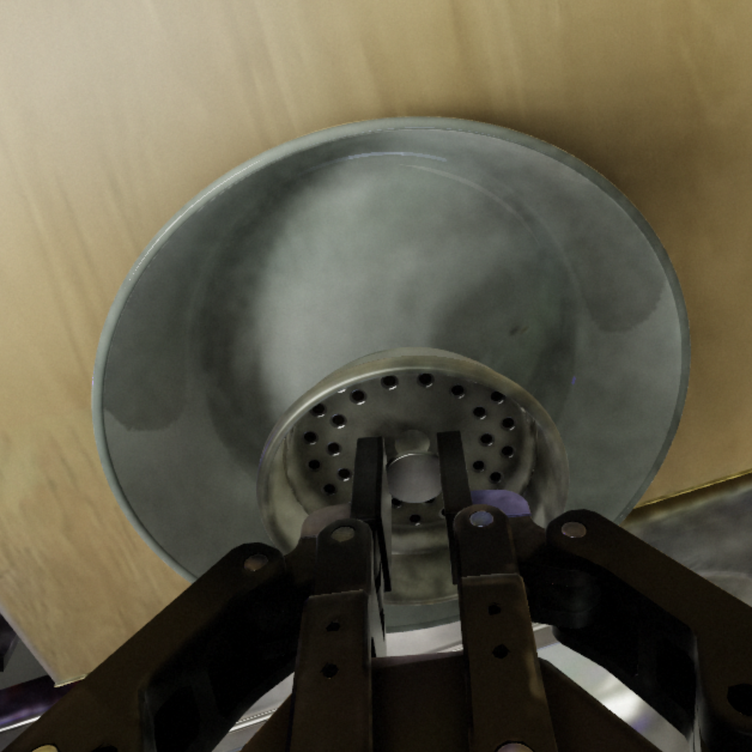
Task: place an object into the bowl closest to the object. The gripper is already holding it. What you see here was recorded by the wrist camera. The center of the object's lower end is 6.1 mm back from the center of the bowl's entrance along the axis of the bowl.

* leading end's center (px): (410, 442)
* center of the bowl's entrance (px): (413, 425)
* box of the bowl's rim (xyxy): [101, 128, 683, 630]
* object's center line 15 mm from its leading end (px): (412, 476)
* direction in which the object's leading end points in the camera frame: [-0.05, -0.46, 0.88]
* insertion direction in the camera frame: [-0.18, -0.44, 0.88]
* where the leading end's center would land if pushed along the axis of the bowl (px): (406, 430)
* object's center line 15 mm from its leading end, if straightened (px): (419, 475)
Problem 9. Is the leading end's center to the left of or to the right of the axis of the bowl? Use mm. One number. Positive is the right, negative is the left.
-2.2
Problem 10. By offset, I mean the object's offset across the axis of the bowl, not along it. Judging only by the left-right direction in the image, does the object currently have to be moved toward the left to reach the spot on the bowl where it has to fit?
No
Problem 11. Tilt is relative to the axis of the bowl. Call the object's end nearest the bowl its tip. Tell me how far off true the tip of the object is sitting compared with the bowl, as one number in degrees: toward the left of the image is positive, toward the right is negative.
-7.1°
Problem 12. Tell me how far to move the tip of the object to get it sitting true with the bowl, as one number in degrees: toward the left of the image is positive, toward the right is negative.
7.1°
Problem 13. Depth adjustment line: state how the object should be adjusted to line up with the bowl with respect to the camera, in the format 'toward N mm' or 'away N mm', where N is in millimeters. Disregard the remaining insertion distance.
toward 0.8 mm
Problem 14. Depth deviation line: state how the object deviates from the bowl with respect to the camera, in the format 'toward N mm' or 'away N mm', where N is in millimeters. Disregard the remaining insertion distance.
away 0.8 mm
